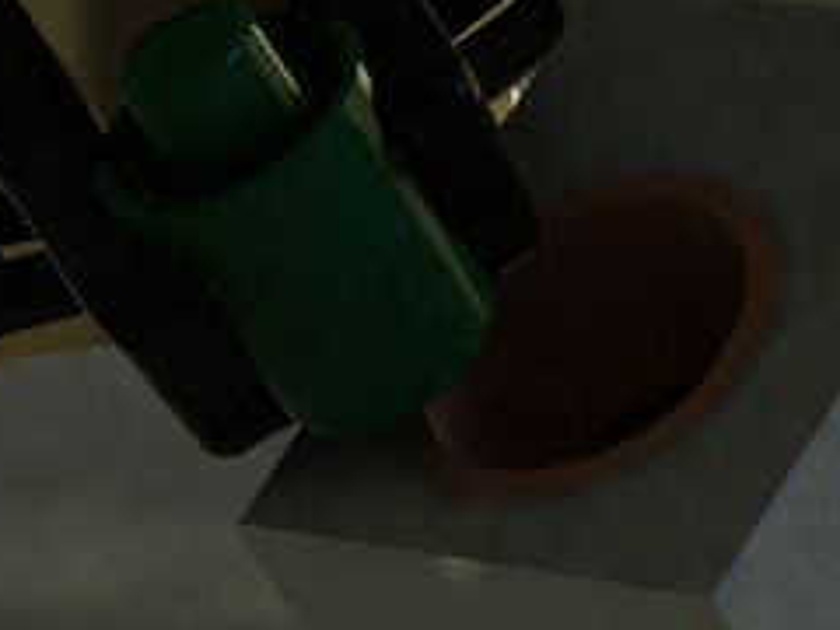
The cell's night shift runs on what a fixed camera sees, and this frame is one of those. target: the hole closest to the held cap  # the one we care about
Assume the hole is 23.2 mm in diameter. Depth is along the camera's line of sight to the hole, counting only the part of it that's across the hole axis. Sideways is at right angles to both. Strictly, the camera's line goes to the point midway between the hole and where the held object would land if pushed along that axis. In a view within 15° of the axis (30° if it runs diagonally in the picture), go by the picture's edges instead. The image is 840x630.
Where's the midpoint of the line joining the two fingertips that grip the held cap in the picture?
(334,272)
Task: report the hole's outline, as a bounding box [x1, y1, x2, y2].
[424, 198, 747, 470]
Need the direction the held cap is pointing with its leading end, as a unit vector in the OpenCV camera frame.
[0.46, 0.68, 0.57]
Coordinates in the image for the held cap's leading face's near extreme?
(427,406)
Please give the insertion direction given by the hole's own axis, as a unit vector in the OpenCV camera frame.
[0.44, 0.64, 0.63]
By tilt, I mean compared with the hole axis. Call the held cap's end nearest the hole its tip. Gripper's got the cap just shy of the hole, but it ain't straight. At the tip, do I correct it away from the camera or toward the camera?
Away
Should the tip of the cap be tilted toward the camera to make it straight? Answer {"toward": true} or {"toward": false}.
{"toward": false}
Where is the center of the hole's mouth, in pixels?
(584,333)
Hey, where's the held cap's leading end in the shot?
(390,350)
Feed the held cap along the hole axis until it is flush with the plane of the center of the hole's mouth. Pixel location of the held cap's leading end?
(411,380)
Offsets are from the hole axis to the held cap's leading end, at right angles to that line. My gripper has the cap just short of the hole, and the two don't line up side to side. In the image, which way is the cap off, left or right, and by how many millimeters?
Left, 11.0 mm
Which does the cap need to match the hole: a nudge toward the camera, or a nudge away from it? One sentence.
It needs a nudge toward the camera.
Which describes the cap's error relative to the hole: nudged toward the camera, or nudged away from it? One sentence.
It's nudged away from the camera.
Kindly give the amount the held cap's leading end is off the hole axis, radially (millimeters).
12.7
